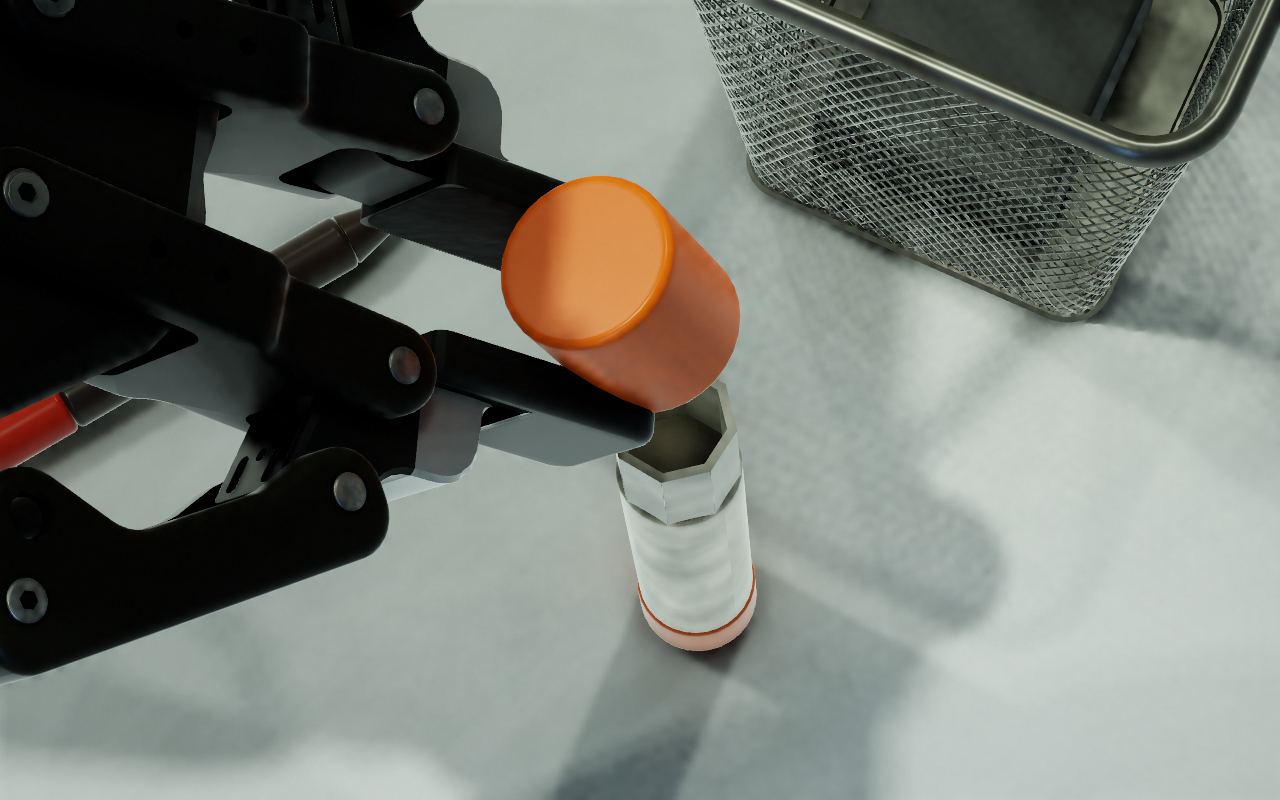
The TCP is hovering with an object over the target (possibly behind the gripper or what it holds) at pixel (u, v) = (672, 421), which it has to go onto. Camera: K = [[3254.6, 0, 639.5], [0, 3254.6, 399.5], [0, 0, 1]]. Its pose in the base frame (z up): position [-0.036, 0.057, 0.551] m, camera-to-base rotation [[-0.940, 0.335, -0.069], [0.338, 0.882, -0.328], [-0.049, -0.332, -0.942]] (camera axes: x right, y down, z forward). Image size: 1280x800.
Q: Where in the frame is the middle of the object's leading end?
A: (659, 331)
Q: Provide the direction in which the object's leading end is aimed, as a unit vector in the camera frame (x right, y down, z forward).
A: [0.38, 0.33, 0.87]
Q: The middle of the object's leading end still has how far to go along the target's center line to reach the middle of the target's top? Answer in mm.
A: 38 mm
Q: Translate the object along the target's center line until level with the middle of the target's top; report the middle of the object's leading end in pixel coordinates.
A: (670, 422)
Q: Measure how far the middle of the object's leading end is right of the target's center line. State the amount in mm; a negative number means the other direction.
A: 0
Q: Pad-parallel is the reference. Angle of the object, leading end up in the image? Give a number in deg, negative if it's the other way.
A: -1
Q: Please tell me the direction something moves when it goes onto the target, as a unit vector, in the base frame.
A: [0.00, 0.00, -1.00]
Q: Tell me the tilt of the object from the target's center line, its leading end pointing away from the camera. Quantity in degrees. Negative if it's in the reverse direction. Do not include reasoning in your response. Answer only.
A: -4
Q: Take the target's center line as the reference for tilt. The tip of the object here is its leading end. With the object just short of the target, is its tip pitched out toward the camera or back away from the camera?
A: Out toward the camera
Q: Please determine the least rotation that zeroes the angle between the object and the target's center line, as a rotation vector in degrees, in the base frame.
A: [-8, -18, 0]
